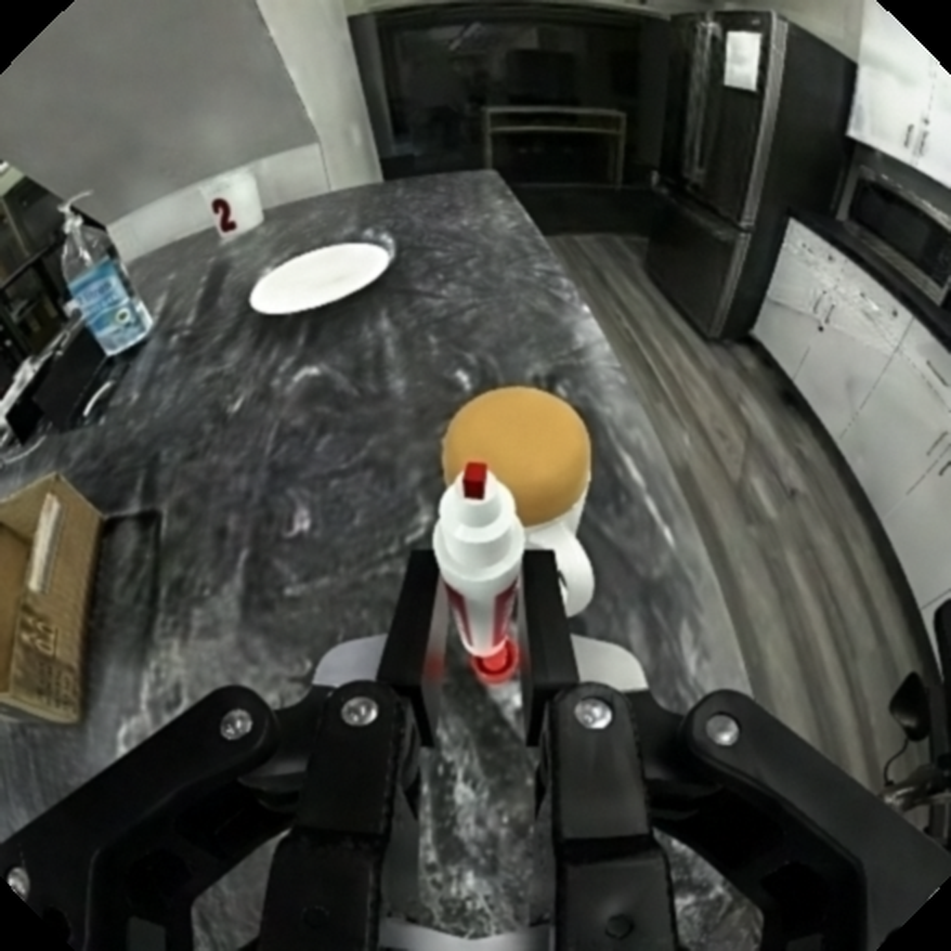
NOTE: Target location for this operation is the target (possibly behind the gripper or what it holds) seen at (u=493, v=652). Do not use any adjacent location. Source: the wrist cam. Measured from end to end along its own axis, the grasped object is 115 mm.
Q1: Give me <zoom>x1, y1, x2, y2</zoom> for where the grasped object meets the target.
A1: <zoom>400, 550, 590, 740</zoom>
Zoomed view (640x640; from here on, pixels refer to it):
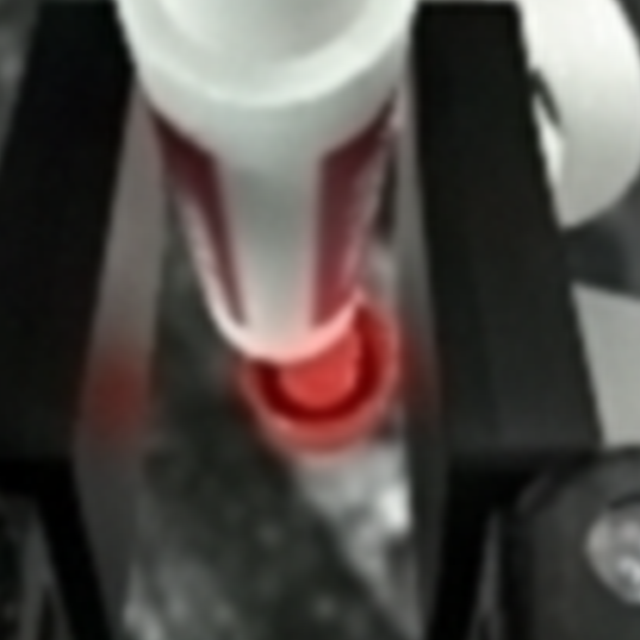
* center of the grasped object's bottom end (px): [283, 290]
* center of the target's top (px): [315, 346]
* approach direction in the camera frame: [0.06, 0.60, 0.80]
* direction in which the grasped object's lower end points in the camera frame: [0.03, 0.54, 0.84]

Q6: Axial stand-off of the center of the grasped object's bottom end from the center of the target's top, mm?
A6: Hard to tell from nearly end-on: probably 0 to 11 mm. A side view would settle it.
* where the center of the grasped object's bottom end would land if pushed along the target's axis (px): [284, 295]
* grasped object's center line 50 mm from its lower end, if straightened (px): [257, 128]

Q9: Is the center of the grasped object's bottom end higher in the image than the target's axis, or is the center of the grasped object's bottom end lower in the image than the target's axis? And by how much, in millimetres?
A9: higher, 6.3 mm

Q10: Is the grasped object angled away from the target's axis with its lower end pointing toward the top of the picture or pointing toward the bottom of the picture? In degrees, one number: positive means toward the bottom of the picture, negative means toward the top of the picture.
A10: -4.3

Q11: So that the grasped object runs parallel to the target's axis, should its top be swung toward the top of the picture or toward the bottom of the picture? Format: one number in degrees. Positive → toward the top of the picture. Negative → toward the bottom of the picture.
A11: +4.3

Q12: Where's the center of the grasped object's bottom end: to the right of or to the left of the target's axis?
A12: left

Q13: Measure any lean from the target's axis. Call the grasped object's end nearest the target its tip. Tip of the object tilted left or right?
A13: Left
